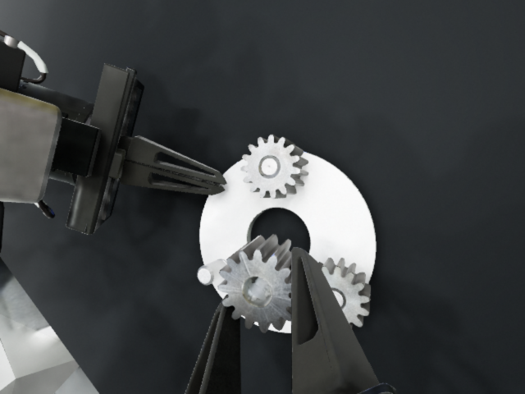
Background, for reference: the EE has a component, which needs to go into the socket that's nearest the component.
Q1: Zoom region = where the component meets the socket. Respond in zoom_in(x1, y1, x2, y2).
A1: zoom_in(210, 170, 400, 360)
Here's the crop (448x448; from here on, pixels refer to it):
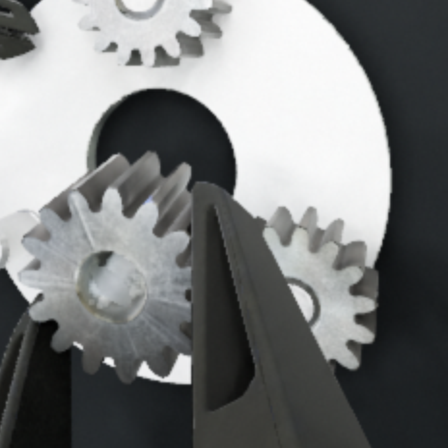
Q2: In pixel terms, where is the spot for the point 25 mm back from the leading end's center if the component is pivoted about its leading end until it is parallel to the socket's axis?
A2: [108, 268]
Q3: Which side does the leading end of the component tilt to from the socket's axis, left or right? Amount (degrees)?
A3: Left, 2°
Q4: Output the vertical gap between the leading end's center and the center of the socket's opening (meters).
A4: 0.0502 m
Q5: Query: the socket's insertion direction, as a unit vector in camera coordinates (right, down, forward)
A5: [0.37, -0.02, 0.93]
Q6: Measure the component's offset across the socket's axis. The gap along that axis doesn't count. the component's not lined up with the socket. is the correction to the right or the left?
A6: to the left
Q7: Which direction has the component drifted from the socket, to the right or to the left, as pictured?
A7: It has drifted to the right.
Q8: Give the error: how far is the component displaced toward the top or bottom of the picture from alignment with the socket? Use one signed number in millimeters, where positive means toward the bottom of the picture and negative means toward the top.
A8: +7.6 mm
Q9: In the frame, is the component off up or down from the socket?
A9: down
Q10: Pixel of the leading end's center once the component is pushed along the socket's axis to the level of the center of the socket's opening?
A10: [202, 194]
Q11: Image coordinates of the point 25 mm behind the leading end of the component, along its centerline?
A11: [111, 284]
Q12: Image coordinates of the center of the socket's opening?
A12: [158, 167]
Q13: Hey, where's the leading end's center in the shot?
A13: [148, 236]
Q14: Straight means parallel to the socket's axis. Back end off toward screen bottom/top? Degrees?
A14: Toward screen bottom, 8°
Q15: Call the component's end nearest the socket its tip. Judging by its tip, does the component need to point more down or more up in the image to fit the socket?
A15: down
